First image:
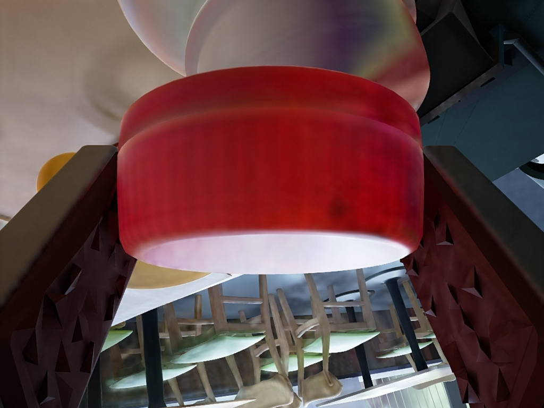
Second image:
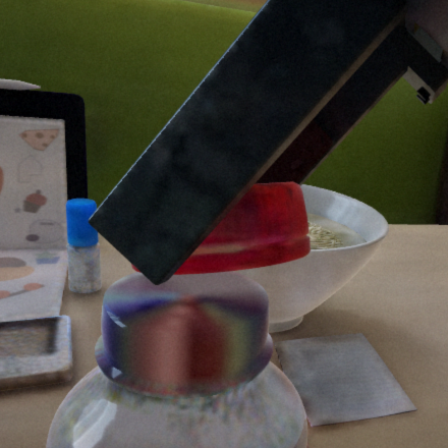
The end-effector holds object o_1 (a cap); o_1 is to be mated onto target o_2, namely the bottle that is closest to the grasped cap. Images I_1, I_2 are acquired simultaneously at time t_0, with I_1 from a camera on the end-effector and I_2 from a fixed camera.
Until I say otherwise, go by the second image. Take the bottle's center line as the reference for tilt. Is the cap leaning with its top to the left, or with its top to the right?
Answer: Top to the left
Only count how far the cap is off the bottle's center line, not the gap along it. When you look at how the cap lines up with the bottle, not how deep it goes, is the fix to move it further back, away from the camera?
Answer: No
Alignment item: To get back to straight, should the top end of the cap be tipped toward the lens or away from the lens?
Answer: The top end should be tipped 14.7° toward the lens.
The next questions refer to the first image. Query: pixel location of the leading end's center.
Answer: (270, 139)
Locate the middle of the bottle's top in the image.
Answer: (320, 114)
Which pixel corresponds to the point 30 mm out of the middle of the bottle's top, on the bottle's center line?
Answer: (376, 293)
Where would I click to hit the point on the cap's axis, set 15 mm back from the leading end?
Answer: (271, 243)
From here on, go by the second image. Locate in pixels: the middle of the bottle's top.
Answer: (189, 295)
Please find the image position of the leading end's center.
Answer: (224, 258)
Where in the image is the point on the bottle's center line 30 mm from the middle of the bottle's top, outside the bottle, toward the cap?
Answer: (193, 165)
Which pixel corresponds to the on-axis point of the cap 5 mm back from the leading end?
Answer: (222, 238)
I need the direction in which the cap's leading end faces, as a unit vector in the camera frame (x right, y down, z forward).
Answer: [0.06, 0.99, 0.16]
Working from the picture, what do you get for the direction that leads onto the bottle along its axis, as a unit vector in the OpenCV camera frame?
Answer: [-0.14, 0.92, 0.36]
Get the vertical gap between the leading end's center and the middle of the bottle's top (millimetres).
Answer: 6.3 mm
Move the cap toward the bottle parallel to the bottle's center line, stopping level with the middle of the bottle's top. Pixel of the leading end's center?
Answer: (223, 282)
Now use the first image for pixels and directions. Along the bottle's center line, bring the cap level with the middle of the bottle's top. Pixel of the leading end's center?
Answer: (261, 105)
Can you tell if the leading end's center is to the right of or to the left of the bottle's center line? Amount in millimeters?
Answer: Left, 8.3 mm
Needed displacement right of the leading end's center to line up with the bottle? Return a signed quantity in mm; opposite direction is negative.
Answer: 8.3
